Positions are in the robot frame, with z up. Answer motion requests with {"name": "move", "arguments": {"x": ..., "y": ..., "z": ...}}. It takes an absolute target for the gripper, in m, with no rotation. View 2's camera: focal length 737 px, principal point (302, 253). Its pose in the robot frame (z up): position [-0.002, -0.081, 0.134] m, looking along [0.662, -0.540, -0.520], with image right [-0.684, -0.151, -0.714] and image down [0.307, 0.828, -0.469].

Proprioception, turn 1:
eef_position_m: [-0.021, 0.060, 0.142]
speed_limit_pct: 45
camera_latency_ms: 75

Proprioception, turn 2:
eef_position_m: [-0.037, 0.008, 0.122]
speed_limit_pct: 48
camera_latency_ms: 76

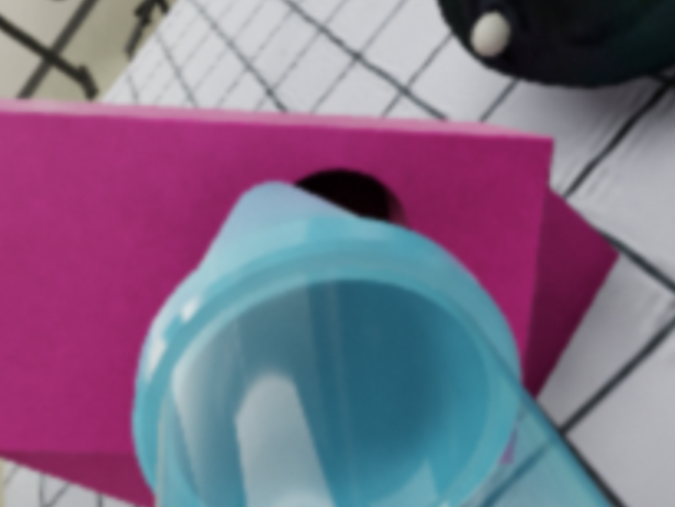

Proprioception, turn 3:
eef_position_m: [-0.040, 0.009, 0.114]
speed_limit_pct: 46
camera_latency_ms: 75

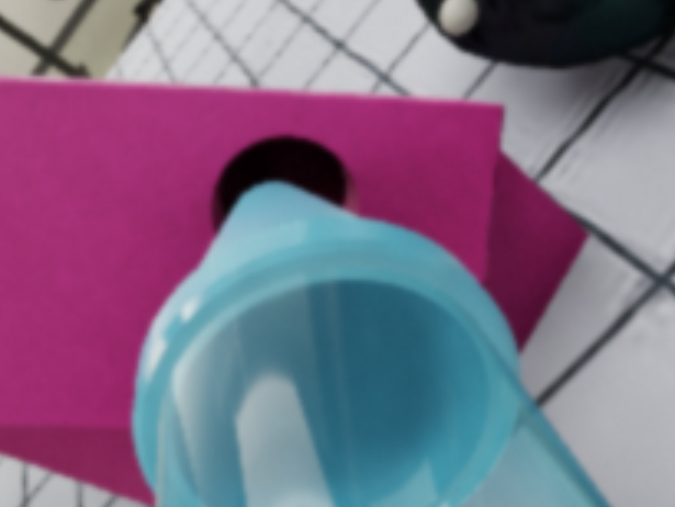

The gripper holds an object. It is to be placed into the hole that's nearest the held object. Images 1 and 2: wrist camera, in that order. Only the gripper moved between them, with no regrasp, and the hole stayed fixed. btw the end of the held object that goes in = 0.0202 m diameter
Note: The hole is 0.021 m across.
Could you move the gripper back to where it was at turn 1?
{"name": "move", "arguments": {"x": -0.021, "y": 0.060, "z": 0.142}}
